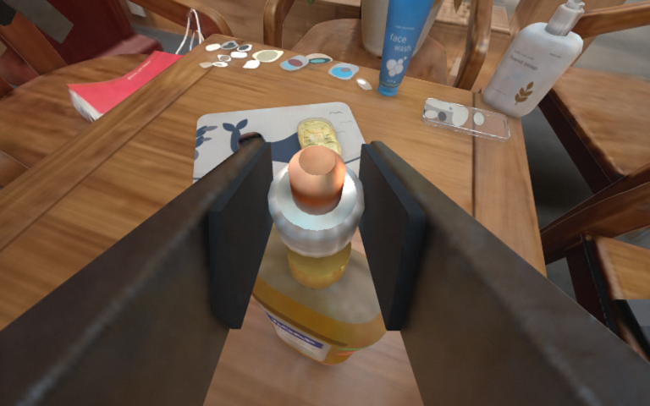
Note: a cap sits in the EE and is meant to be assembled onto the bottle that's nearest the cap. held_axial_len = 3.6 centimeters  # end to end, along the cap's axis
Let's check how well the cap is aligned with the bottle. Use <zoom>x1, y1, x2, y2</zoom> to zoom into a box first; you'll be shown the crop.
<zoom>200, 40, 460, 300</zoom>
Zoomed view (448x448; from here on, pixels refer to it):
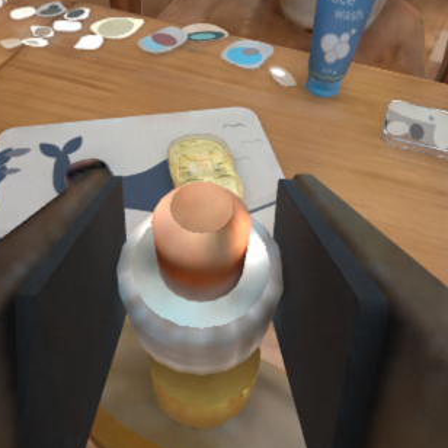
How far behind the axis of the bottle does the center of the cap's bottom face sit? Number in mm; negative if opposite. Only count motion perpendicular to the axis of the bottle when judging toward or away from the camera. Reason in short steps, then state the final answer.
Leading end at (200, 305), bottle at (204, 351)
Gap along the axis ≈ 7.1 mm
Pushed straight on, it lands at (200, 321)
Its miss has a component of 29.8 px away from the viewer
Scale that way ≈ 3.92 px/mm
Offset = 29.8 / 3.92 = 7.6 mm
Answer: 7.6
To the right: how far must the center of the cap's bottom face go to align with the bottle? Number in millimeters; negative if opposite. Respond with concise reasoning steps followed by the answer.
Leading end at (200, 305), bottle at (204, 351)
Gap along the axis ≈ 7.1 mm
Pushed straight on, it lands at (200, 321)
Its miss has a component of 6.0 px to the left
Scale that way ≈ 4.39 px/mm
Offset = 6.0 / 4.39 = 1.4 mm
Answer: 1.4
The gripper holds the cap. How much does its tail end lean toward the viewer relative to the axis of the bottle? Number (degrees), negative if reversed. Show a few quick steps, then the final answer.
If it were straight, the cap would be seen about 31° from end-on
It's seen about 24° from end-on
Its tail end leans 31 - 24 = 7° toward the viewer, so its leading end points away from the viewer
Answer: 7
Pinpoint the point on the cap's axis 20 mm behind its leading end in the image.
(201, 260)
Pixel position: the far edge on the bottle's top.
(207, 303)
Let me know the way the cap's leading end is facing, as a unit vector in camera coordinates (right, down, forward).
[-0.03, 0.45, 0.89]
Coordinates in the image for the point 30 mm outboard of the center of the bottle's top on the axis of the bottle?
(209, 273)
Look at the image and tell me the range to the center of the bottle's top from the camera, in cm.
10.0 cm
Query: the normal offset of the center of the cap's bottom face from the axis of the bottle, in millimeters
7.7
